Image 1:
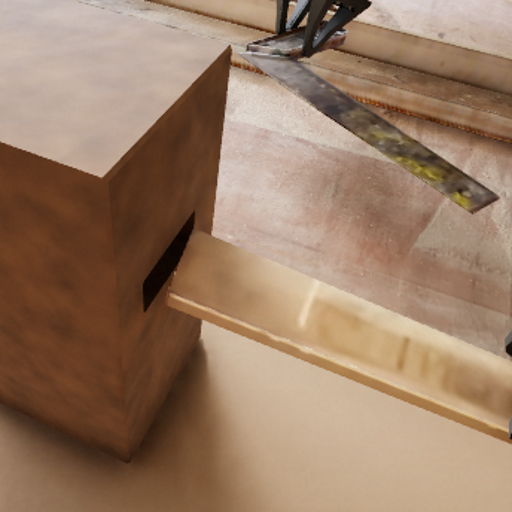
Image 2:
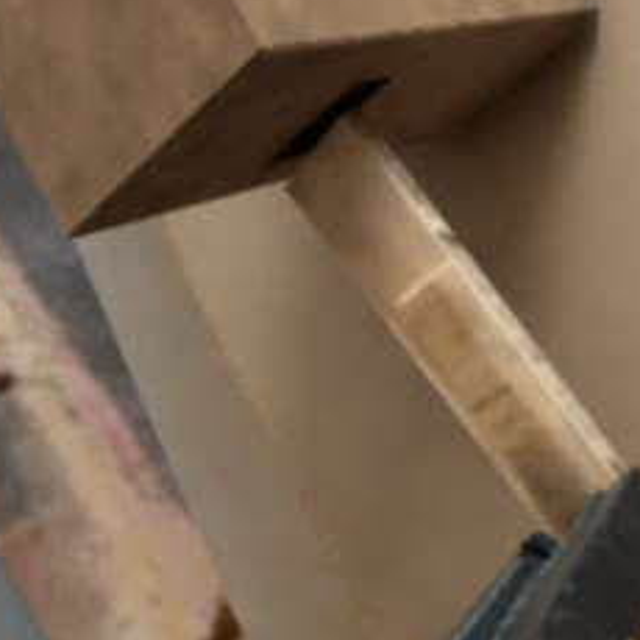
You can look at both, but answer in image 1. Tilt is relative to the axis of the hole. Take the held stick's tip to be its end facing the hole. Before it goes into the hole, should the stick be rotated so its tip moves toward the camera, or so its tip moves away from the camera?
It should be rotated so its tip moves away from the camera.
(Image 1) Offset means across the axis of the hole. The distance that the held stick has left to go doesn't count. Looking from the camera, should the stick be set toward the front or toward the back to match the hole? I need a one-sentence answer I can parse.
It should be set toward the back.
